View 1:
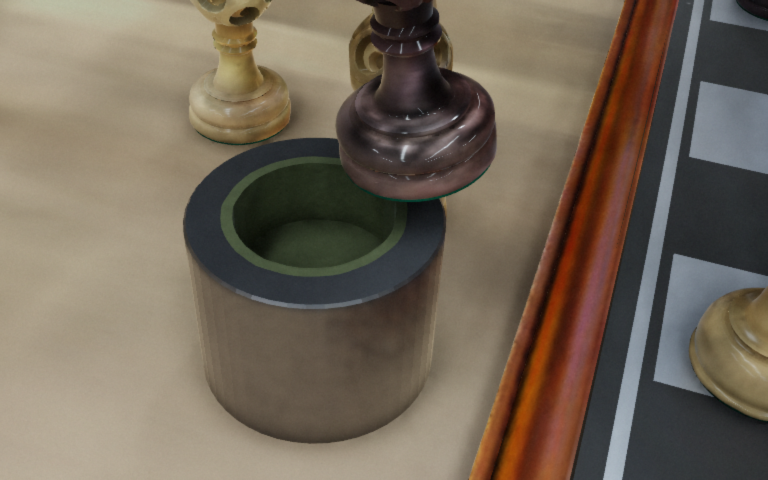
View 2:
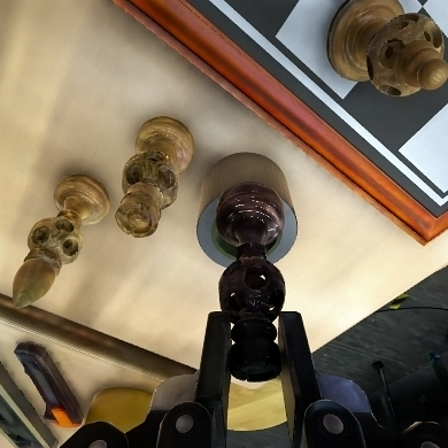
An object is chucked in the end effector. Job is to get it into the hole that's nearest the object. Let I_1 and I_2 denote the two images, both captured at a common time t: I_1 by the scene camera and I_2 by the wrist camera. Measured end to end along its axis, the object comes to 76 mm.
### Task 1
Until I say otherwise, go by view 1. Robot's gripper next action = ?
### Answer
Tilt the object's back end 8° right, pivoting on its leading end. Move the object 20 mm left and 6 mm to the near side. Then slide it straight in.
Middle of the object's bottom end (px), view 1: (419, 152)
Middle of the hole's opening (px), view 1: (315, 212)
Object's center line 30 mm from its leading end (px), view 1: (405, 15)
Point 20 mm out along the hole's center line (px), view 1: (314, 128)
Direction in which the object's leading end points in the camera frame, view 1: [0.11, 0.72, 0.68]
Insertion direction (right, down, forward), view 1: [-0.04, 0.75, 0.67]
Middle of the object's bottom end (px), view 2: (249, 209)
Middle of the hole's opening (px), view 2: (247, 233)
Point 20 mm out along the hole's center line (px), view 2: (248, 258)
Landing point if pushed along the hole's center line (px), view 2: (248, 197)
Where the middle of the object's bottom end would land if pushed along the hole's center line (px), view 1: (416, 196)
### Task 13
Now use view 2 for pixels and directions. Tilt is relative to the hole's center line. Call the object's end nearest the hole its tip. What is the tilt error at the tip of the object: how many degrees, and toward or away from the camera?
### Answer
8° toward the camera
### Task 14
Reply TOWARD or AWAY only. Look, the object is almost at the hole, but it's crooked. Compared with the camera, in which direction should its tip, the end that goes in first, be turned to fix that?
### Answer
AWAY
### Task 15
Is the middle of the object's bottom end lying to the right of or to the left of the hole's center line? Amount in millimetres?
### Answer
Right, 2 mm
